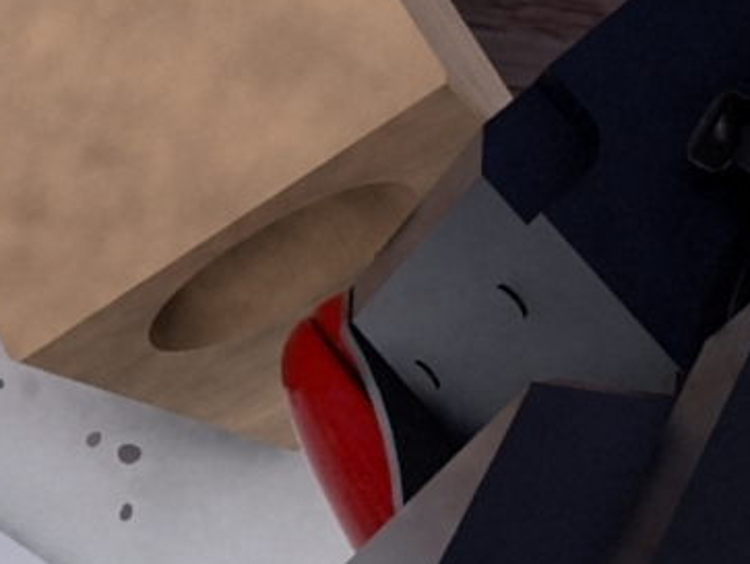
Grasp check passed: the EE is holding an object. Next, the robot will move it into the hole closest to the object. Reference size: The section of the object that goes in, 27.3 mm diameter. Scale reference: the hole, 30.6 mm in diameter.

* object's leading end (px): (312, 312)
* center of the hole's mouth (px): (282, 269)
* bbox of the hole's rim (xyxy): [149, 181, 415, 351]
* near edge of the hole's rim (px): (259, 229)
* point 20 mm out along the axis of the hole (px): (381, 438)
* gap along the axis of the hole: 5.5 mm
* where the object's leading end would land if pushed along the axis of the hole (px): (285, 267)
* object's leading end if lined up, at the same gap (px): (309, 314)
